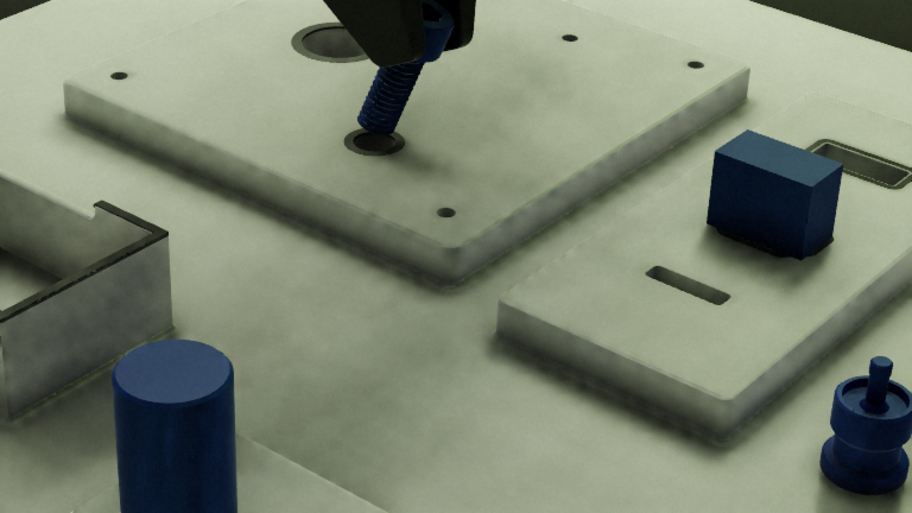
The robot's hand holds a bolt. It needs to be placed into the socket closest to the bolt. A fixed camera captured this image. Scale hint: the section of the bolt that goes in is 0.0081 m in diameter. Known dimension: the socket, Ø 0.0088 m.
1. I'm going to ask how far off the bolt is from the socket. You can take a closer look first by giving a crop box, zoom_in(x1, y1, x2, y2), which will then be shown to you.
zoom_in(300, 60, 430, 190)
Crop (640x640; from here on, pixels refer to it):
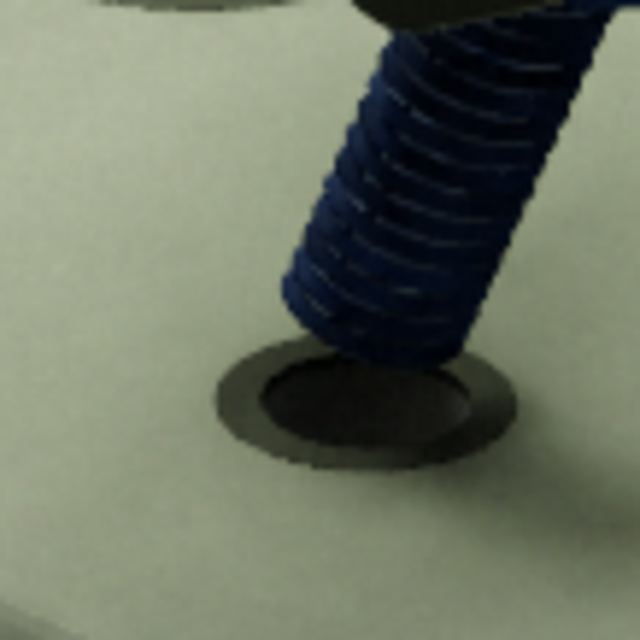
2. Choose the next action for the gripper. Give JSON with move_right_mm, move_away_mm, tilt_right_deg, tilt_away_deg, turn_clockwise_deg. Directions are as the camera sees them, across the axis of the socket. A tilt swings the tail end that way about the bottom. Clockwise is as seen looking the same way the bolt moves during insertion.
{"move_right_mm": -0.1, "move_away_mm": -0.6, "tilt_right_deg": -20, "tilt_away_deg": 5, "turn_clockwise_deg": 0}
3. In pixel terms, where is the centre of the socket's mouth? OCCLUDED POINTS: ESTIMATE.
[366, 400]
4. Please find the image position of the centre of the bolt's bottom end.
[370, 318]
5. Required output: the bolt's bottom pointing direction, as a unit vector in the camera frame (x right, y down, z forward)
[-0.37, 0.76, 0.54]
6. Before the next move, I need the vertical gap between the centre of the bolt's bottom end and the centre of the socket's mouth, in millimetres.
3.5
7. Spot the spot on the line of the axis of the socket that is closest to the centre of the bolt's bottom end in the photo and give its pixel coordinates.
[367, 324]
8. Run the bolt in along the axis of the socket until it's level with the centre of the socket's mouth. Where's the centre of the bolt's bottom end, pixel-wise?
[369, 394]
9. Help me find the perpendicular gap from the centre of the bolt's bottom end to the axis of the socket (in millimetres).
0.6
